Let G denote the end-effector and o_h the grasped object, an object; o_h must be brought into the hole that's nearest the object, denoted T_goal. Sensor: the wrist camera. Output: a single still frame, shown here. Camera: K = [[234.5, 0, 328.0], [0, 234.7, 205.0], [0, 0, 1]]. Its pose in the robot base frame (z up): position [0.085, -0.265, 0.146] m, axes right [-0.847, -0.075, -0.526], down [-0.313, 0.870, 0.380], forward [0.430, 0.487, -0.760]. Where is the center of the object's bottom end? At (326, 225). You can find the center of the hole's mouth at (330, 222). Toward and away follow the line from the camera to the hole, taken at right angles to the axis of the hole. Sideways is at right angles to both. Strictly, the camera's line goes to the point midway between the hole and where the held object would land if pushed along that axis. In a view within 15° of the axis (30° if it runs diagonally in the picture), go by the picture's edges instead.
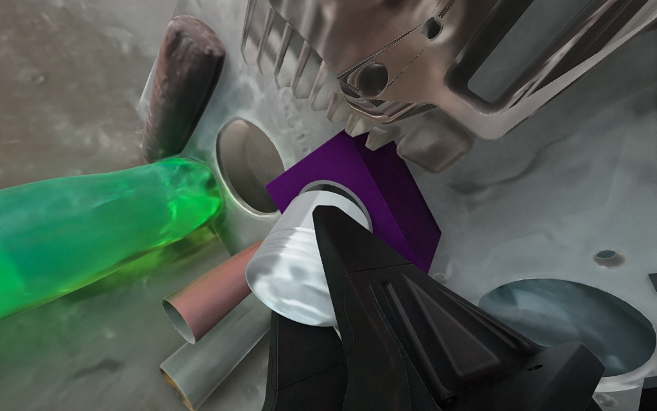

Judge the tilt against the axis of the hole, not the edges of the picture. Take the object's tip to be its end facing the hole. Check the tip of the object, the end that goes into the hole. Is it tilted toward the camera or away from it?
Away from it
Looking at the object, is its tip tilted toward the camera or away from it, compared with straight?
away
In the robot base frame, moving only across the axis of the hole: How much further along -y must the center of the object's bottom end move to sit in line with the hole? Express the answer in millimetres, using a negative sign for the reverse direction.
-3.9
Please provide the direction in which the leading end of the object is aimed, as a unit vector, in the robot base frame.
[0.28, -0.14, -0.95]
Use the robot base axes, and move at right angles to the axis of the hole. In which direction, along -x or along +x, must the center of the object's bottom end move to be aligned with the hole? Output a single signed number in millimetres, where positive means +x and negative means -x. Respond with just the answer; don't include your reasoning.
2.8
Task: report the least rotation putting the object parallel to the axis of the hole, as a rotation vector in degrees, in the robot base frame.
[8, 16, 0]
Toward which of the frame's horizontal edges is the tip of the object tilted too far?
Toward the top edge
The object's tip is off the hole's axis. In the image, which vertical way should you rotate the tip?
Down
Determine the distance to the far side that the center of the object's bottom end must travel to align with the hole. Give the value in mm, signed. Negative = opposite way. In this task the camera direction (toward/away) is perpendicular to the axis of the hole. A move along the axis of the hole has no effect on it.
4.8
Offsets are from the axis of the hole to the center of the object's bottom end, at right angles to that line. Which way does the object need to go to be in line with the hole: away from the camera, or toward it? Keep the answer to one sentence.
It needs to go away from the camera.
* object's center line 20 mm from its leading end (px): (314, 253)
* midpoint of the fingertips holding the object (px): (302, 242)
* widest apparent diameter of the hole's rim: 82 px
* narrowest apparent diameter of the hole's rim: 60 px
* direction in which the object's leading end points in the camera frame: [0.27, -0.57, 0.77]
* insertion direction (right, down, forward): [0.53, -0.38, 0.76]
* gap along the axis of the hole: 9.0 mm
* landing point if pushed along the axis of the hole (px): (335, 218)
